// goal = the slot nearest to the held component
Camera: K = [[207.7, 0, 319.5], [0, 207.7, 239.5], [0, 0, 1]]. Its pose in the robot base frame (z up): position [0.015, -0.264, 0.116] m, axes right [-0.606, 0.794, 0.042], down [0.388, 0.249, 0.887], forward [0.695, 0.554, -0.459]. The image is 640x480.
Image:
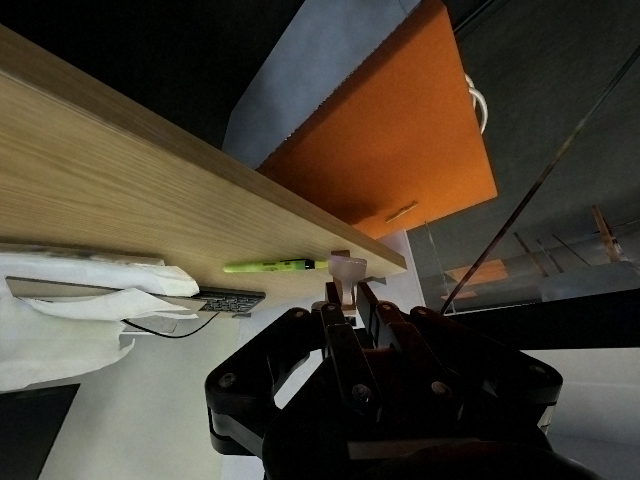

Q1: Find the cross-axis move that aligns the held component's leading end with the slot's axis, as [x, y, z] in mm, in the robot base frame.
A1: [0.6, -0.6, -0.6]
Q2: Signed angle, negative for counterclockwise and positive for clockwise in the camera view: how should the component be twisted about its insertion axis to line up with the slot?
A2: -12°
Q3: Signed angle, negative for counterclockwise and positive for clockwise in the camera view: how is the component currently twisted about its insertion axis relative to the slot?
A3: 12°
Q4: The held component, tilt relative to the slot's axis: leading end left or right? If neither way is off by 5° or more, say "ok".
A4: ok
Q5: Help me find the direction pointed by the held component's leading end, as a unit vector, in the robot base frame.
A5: [0.71, 0.70, -0.02]
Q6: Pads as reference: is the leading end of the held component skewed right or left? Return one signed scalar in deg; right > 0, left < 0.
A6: 10
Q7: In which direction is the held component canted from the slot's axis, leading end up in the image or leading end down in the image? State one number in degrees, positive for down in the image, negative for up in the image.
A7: -1
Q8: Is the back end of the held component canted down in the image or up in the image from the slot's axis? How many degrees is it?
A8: 1° down
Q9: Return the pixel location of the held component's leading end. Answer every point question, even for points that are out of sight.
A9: (347,302)
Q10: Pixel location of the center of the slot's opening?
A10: (346,303)
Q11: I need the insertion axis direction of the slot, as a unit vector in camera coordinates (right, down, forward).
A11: [0.13, 0.45, 0.88]
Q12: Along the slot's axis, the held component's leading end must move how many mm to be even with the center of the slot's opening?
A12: Unclear from nearly end-on: probably 0 to 15 mm. A side view would settle it.
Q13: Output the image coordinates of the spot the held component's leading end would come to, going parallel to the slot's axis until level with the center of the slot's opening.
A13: (347,303)
